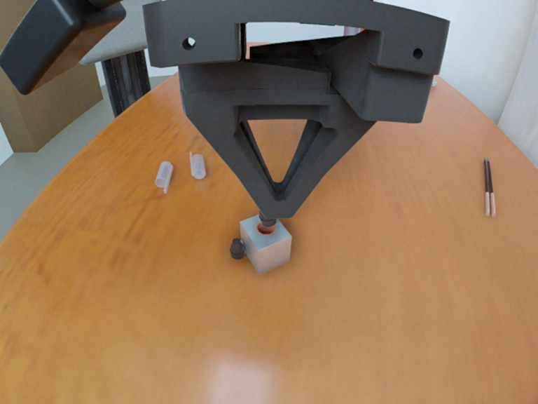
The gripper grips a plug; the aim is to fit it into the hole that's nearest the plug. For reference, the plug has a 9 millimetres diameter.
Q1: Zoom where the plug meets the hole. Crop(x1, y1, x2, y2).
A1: crop(230, 180, 330, 280)
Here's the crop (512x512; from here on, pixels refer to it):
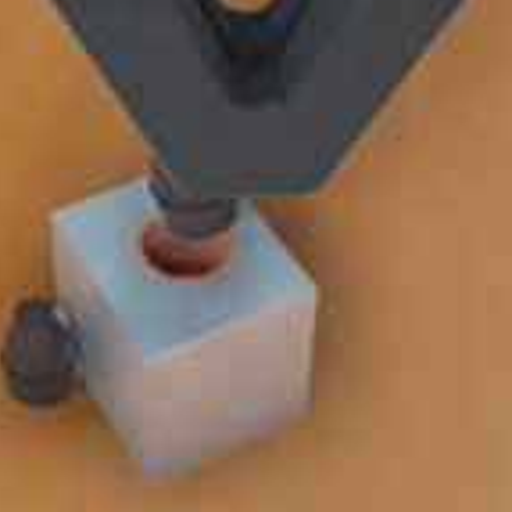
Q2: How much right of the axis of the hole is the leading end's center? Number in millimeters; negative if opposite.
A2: 1.6
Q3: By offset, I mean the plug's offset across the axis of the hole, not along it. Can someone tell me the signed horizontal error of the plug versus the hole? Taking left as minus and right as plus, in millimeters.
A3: +1.6 mm
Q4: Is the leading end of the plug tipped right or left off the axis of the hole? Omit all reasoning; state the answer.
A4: Right
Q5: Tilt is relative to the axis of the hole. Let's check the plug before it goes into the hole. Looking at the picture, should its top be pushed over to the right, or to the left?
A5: Right
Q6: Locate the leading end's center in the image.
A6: (201, 216)
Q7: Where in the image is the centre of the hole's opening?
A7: (185, 243)
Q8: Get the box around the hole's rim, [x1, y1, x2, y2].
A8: [140, 210, 231, 278]
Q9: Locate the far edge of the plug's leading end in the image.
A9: (201, 185)
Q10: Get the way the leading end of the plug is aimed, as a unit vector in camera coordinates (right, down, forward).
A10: [0.16, 0.73, 0.67]
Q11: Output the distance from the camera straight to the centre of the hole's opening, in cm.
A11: 15.1 cm
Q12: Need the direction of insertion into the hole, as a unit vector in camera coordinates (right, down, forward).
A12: [-0.01, 0.74, 0.67]
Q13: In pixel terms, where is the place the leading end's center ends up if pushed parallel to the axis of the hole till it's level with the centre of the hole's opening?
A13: (200, 243)
